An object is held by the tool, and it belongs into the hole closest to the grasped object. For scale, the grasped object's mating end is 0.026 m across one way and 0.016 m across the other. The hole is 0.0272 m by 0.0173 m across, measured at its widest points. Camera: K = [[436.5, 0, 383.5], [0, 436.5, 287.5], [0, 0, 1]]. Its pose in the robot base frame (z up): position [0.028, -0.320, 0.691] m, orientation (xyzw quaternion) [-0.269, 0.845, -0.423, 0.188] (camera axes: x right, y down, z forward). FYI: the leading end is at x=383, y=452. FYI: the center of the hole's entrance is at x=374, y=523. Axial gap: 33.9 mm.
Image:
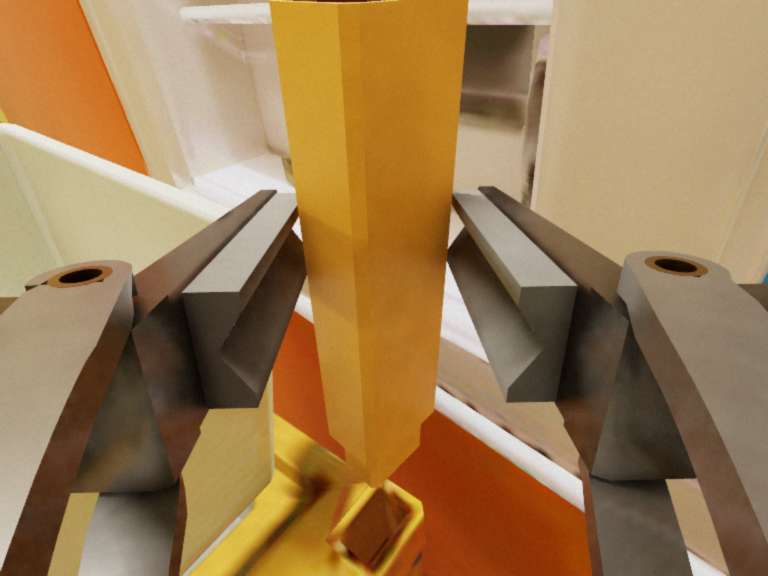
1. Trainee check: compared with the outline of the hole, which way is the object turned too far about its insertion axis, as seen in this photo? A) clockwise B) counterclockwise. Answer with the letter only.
A
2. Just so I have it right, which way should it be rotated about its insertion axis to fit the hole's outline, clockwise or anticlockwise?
Anticlockwise
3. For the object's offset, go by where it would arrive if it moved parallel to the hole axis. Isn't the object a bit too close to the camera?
No
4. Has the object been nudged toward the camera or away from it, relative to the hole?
Away from it
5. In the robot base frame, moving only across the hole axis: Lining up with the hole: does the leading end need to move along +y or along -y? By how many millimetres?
11.0 mm +y
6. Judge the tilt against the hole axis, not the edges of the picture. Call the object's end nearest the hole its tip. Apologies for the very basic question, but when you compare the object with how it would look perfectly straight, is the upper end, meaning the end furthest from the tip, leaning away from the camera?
No
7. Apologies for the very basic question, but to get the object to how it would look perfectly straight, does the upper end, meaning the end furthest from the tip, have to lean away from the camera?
Yes
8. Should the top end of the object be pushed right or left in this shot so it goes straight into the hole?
Left.
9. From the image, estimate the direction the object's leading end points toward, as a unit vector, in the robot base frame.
[0.07, 0.04, -1.00]
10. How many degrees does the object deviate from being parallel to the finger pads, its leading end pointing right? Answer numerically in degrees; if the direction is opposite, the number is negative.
0
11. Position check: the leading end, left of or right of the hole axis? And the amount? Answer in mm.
8.1 mm right
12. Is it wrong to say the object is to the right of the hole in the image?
No
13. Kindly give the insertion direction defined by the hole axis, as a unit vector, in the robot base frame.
[0.00, 0.00, -1.00]
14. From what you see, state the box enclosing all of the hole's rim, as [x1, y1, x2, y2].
[335, 485, 411, 567]
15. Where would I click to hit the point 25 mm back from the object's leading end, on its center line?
x=382, y=408
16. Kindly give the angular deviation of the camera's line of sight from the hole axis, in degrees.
27
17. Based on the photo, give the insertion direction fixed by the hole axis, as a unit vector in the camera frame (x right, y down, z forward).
[0.09, 0.82, 0.57]
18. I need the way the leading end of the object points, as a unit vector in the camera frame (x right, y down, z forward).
[0.01, 0.81, 0.59]
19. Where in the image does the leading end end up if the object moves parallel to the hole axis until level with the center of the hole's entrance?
x=391, y=501
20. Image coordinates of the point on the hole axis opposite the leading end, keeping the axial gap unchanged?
x=364, y=474
